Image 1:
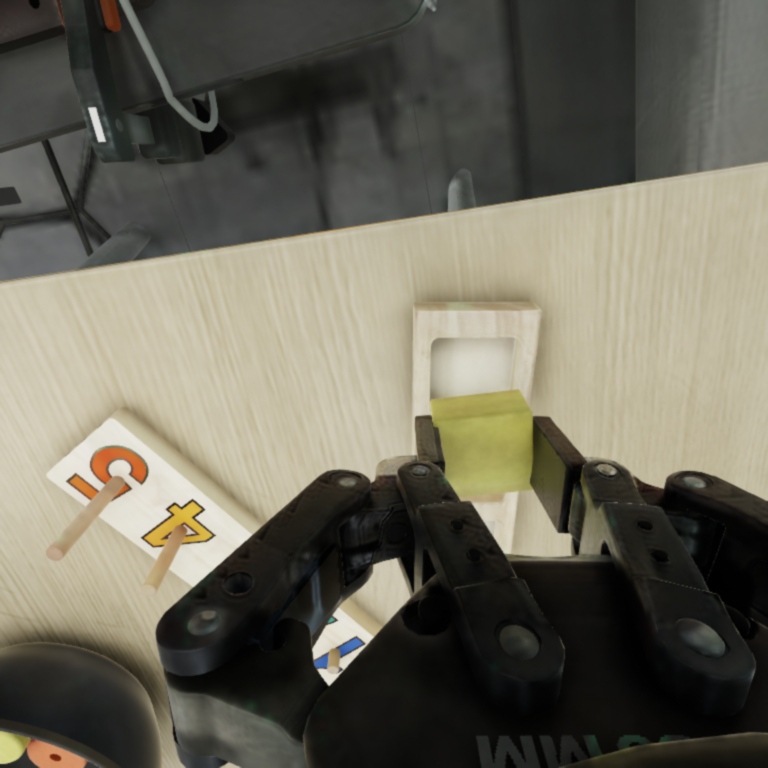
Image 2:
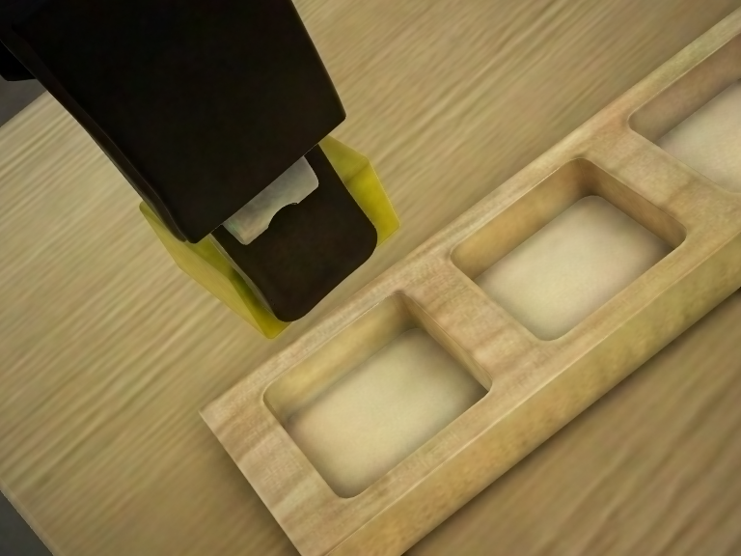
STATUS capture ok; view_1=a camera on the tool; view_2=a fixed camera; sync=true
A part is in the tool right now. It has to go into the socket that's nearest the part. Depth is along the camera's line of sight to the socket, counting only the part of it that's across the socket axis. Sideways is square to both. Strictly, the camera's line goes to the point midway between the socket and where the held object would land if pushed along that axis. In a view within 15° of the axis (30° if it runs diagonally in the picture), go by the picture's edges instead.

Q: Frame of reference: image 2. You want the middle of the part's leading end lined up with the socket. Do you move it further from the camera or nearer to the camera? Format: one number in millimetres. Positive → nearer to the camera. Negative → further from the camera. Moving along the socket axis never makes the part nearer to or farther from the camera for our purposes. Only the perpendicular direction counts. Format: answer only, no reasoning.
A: -7
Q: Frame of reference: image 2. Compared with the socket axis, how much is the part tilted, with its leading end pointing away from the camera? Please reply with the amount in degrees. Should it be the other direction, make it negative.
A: +1.1
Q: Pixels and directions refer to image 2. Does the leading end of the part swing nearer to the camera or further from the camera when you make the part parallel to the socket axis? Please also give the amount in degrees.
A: Nearer, 1.1°
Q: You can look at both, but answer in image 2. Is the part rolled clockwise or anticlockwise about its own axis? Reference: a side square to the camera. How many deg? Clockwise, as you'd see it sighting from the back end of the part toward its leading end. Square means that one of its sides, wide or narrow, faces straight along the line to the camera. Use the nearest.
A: Anticlockwise, 16.3°
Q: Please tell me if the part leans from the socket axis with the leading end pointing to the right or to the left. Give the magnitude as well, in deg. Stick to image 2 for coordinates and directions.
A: Left, 0.3°
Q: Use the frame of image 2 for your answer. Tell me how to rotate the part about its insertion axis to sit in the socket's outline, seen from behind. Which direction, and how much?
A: Clockwise, 7.9 degrees
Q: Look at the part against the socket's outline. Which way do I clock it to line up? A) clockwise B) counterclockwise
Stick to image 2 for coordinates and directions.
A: A
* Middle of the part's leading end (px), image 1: (477, 431)
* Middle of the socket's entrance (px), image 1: (473, 378)
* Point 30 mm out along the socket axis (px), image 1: (486, 409)
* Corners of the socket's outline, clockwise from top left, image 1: (431, 337), (522, 337), (513, 415), (428, 416)
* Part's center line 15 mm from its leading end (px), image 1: (484, 454)
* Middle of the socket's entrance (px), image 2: (373, 389)
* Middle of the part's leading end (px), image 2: (288, 248)
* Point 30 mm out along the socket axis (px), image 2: (317, 294)
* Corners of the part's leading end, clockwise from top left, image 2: (178, 269), (302, 163), (404, 227), (272, 344)
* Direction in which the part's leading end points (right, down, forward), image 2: [0.35, 0.65, 0.68]
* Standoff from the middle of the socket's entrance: 49 mm
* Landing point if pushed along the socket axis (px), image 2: (386, 413)
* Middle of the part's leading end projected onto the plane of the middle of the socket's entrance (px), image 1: (457, 375)
